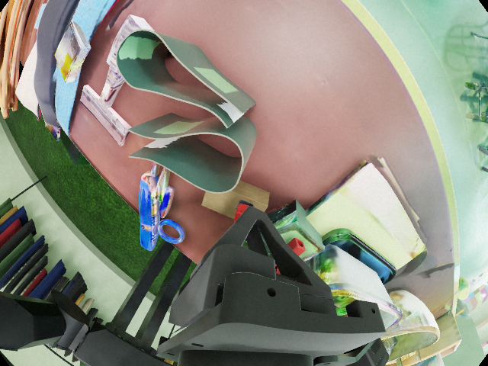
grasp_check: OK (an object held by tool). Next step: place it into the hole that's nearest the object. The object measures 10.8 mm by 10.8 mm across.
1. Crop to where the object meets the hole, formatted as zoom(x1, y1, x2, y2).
zoom(180, 150, 280, 250)
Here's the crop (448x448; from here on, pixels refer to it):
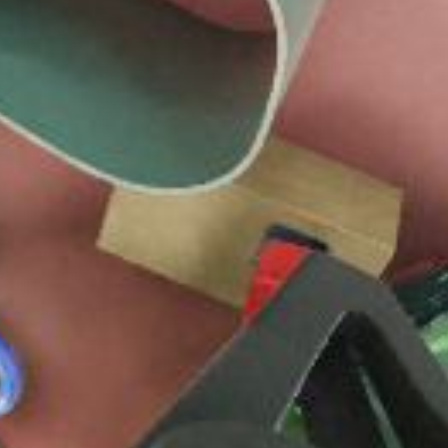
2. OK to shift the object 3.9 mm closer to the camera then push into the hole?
Not yet. That move goes the wrong way. Twist the object 10° clockwise, as seen from its rear end. Move the object 3.9 mm farther from the camera. Then push it straight in.
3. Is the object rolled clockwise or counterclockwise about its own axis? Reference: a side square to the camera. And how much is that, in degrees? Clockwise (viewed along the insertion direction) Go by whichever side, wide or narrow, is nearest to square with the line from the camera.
3° counterclockwise
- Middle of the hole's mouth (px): [291, 259]
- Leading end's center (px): [290, 269]
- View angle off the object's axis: 36°
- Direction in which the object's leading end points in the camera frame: [0.17, -0.45, 0.88]
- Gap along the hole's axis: 8.0 mm
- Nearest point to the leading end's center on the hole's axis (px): [283, 285]
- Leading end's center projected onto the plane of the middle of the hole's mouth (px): [298, 242]
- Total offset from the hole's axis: 3.9 mm
